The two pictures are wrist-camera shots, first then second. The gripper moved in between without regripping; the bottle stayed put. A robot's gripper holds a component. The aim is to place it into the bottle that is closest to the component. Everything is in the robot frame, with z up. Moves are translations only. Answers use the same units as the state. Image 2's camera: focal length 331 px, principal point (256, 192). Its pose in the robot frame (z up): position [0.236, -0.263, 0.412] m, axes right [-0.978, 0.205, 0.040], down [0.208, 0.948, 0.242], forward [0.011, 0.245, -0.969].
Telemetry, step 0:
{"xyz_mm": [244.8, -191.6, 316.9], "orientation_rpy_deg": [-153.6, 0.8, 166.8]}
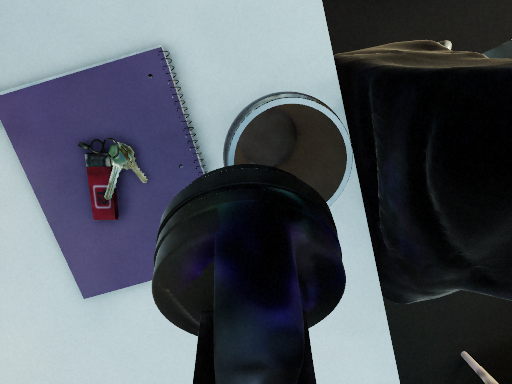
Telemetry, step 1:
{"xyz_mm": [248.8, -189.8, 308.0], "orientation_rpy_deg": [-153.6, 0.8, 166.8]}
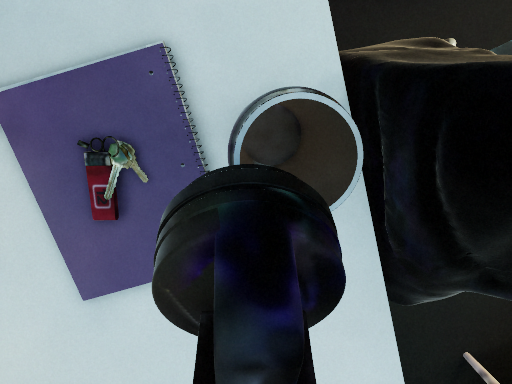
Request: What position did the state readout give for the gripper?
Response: [248.8, -189.8, 308.0]

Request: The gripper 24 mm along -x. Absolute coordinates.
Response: [224.8, -189.8, 308.0]
